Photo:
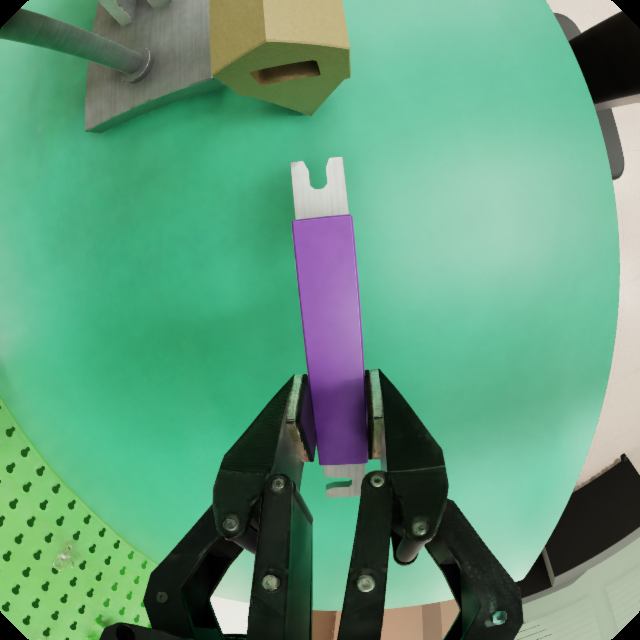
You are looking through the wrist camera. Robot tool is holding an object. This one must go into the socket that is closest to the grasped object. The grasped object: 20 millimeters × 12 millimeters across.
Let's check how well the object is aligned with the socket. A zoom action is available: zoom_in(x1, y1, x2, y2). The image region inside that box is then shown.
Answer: zoom_in(60, 0, 450, 390)
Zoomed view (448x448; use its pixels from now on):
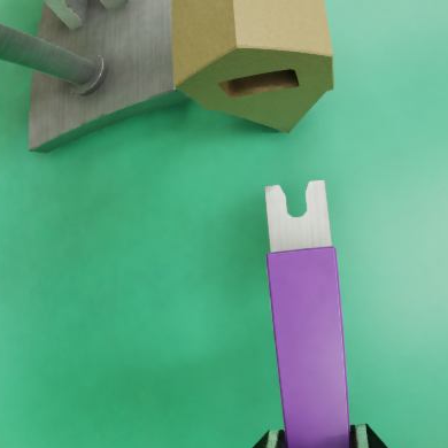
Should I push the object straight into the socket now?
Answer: No. Tilt the object's rear end 11° away from the camera, pivoting on its leading end. Turn it 3° counterclockwise, as seen from its rear end. Shift the object 7 mm left and 5 mm towards the camera. Then slide it straight in.
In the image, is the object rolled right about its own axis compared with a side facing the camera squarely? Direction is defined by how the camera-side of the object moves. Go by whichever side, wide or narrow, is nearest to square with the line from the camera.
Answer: No
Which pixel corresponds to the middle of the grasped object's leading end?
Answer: [294, 184]
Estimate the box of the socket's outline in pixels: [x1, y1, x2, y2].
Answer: [216, 68, 300, 98]
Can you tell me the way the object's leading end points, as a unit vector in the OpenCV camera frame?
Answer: [-0.10, -0.97, -0.20]
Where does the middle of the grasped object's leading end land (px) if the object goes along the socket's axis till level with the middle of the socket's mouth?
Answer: [283, 87]
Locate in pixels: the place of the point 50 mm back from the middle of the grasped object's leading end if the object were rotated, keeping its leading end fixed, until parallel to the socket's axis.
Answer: [310, 340]
